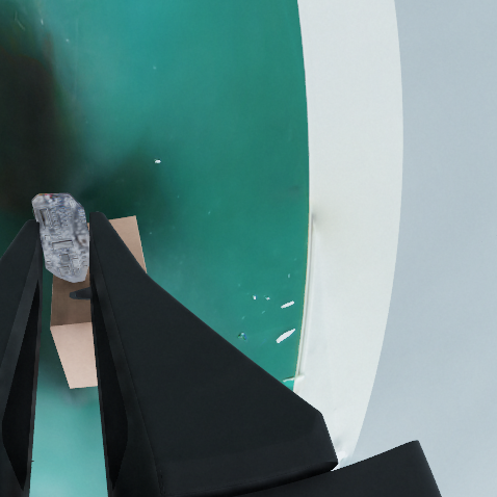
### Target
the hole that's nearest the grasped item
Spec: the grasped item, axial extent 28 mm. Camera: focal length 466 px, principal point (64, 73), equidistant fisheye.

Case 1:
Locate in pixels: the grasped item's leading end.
(76, 281)

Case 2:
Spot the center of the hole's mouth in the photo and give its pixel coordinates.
(102, 291)

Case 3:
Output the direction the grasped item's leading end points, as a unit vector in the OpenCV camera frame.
[0.20, 0.93, 0.30]

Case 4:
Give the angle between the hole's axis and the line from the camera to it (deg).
45

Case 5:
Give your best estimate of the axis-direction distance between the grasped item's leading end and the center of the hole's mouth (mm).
5

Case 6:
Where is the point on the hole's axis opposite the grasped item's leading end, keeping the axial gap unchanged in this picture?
(100, 279)

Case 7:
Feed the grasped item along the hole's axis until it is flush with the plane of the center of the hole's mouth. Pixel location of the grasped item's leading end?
(79, 293)

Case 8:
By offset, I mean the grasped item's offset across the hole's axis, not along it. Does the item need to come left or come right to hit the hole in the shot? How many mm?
Right, 6 mm

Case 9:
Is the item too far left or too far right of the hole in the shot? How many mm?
Left, 6 mm

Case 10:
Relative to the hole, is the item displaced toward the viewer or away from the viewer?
Away from the viewer

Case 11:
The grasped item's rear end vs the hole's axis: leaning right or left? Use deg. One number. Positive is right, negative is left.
-1

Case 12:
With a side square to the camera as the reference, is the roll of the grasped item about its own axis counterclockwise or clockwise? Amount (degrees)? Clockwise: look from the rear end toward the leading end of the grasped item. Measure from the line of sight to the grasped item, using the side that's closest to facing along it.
10° clockwise
